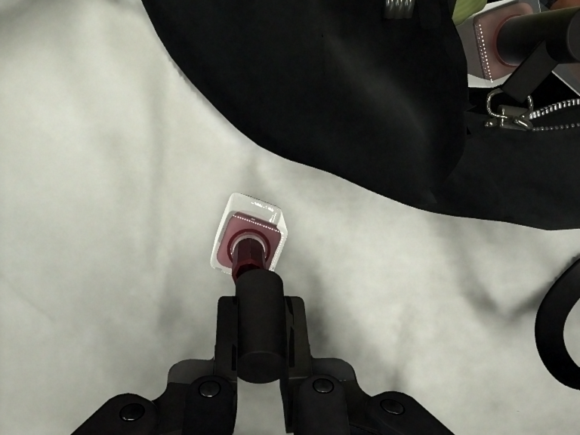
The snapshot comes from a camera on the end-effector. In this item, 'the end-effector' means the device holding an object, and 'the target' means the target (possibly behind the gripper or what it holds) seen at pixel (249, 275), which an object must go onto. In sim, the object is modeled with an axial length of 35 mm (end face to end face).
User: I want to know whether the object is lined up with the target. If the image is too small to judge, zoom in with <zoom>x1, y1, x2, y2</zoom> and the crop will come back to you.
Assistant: <zoom>160, 235, 360, 435</zoom>
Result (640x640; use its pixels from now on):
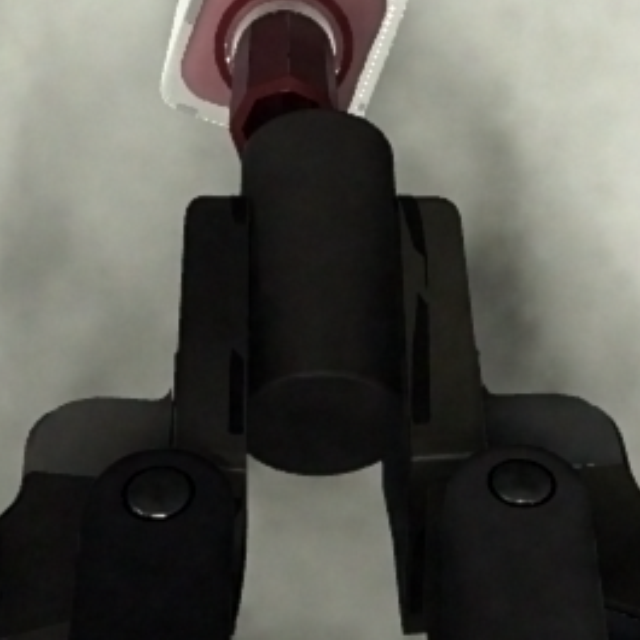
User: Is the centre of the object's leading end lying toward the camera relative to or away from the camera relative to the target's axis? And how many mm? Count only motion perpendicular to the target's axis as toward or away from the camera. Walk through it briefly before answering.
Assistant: Leading end at [317, 160], target at [285, 130]
Gap along the axis ≈ 4.4 mm
Pushed straight on, it lands at [316, 146]
Its miss has a component of 17.4 px away from the camera
Scale that way ≈ 8.36 px/mm
Offset = 17.4 / 8.36 = 2.1 mm
Answer: Away, 2.1 mm
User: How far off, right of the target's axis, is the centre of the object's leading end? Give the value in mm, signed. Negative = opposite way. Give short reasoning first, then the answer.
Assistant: Leading end at [317, 160], target at [285, 130]
Gap along the axis ≈ 4.4 mm
Pushed straight on, it lands at [316, 146]
Its miss has a component of 30.8 px right
Scale that way ≈ 8.87 px/mm
Offset = 30.8 / 8.87 = 3.5 mm
Answer: 3.5
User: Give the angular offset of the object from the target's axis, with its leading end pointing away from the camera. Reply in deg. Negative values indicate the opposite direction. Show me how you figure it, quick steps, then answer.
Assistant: If it were straight, the object would be seen about 21° from end-on
It's seen about 47° from end-on
Its tail end leans 47 - 21 = 26° away from the camera, so its leading end points toward the camera
Answer: -26
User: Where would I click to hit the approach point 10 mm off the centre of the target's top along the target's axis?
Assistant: [285, 162]
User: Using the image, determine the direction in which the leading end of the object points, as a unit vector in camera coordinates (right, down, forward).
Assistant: [-0.06, -0.64, 0.77]
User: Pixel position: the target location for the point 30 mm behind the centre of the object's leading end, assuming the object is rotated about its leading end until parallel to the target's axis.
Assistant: [325, 275]
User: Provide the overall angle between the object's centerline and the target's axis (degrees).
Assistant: 26°
